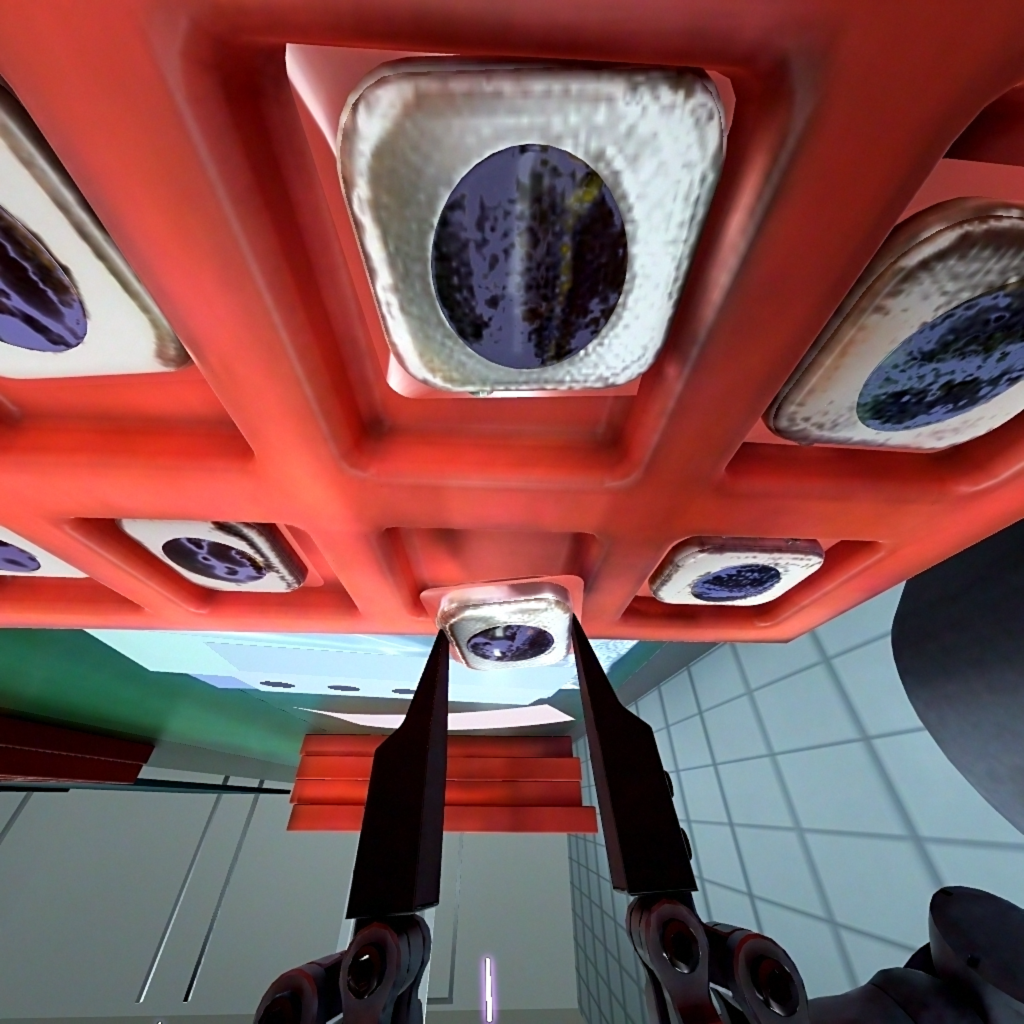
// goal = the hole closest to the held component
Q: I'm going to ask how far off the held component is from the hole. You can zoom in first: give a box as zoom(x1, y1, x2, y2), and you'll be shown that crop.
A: zoom(290, 370, 700, 780)
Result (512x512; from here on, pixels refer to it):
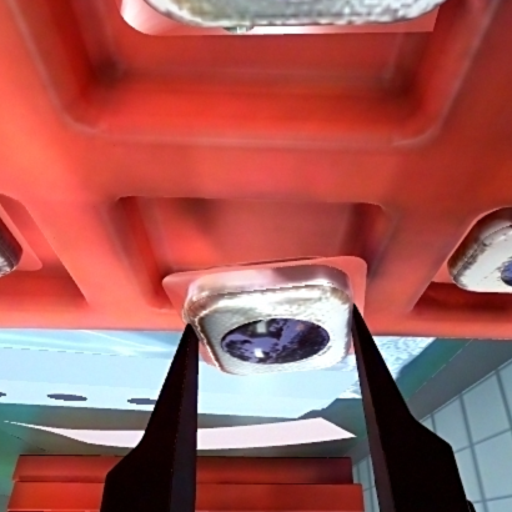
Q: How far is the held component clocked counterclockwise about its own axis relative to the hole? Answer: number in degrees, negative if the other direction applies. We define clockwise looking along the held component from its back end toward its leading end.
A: 8.7
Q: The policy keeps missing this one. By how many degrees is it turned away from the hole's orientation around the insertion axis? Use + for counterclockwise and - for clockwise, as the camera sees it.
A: 8.7°
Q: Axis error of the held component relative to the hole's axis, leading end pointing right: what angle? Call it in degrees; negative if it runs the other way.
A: -3.1
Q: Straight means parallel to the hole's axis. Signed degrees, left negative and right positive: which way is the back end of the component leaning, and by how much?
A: +3.1°
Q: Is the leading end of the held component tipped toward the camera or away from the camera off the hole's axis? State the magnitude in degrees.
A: Away, 5.0°
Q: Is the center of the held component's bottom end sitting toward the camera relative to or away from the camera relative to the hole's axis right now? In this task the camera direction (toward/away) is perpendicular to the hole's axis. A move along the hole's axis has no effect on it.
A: Away
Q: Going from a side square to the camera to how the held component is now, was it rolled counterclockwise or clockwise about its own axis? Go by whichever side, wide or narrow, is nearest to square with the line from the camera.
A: Counterclockwise
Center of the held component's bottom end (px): [273, 305]
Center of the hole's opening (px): [251, 269]
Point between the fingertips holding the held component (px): [272, 312]
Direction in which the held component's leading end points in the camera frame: [-0.05, -0.73, 0.68]
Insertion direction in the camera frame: [0.01, -0.78, 0.62]
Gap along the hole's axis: 6 mm
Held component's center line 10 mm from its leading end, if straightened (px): [273, 344]
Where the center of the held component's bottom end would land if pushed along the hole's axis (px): [273, 284]
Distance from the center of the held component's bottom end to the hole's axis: 10 mm
